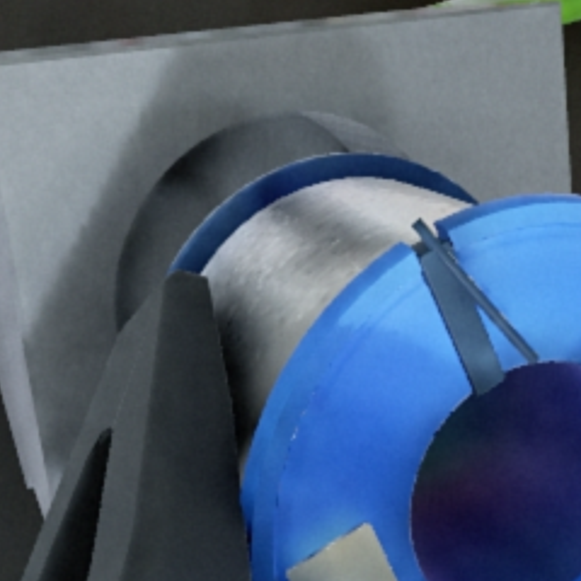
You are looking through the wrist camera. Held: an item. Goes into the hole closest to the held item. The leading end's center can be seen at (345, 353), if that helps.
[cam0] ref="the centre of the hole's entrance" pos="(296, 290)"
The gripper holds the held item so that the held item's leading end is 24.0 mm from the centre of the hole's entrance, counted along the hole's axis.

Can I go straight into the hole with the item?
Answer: No. Move the item 3 mm right and 2 mm toward the top of the picture. Then slide it straight in.
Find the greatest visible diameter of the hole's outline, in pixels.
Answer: 360
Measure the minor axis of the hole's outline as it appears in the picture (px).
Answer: 329
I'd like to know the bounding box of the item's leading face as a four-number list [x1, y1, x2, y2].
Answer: [141, 151, 518, 543]
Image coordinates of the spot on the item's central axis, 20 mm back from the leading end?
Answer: (421, 409)
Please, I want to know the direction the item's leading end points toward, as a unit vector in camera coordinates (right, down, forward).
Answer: [-0.42, -0.18, 0.89]
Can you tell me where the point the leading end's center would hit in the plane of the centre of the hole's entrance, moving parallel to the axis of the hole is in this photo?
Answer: (278, 306)
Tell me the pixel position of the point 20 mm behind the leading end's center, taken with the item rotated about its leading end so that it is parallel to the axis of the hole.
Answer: (422, 407)
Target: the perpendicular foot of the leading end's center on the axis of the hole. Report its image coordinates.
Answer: (366, 334)
